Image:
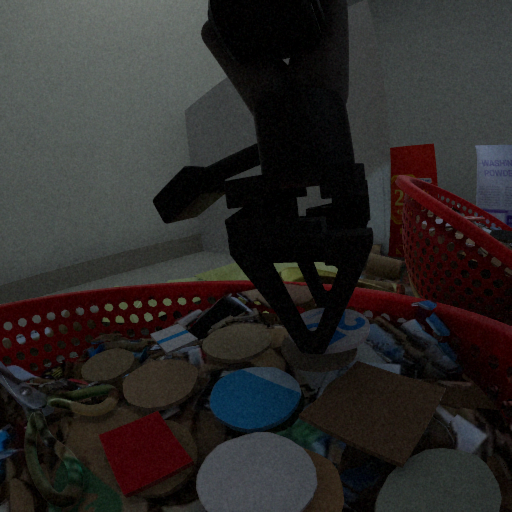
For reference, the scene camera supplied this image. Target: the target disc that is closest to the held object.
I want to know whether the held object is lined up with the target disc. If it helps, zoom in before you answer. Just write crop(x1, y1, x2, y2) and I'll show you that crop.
crop(210, 290, 400, 480)
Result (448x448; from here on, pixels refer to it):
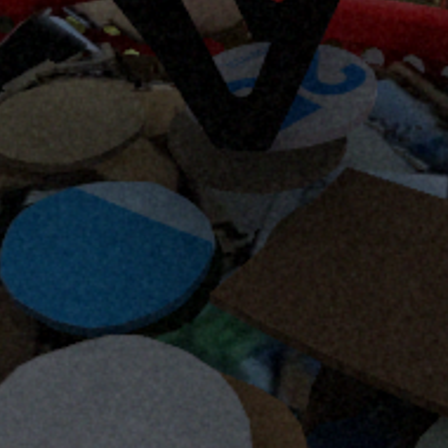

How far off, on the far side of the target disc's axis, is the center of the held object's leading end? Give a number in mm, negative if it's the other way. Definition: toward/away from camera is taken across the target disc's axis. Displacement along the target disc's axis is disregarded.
-1.5

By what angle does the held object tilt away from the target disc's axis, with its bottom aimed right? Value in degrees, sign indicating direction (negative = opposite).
-1.0

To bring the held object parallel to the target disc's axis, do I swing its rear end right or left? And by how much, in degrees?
left, 1.0 degrees

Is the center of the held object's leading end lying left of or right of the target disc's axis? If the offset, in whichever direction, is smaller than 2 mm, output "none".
right

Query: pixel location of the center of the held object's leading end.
(279, 94)

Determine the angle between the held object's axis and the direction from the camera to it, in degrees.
60.1 degrees

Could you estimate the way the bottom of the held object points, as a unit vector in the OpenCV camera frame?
[0.11, 0.97, 0.22]

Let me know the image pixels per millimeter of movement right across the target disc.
3.3

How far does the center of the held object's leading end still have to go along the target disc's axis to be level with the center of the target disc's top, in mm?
12.6 mm

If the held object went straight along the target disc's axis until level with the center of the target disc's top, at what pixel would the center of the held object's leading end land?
(280, 129)
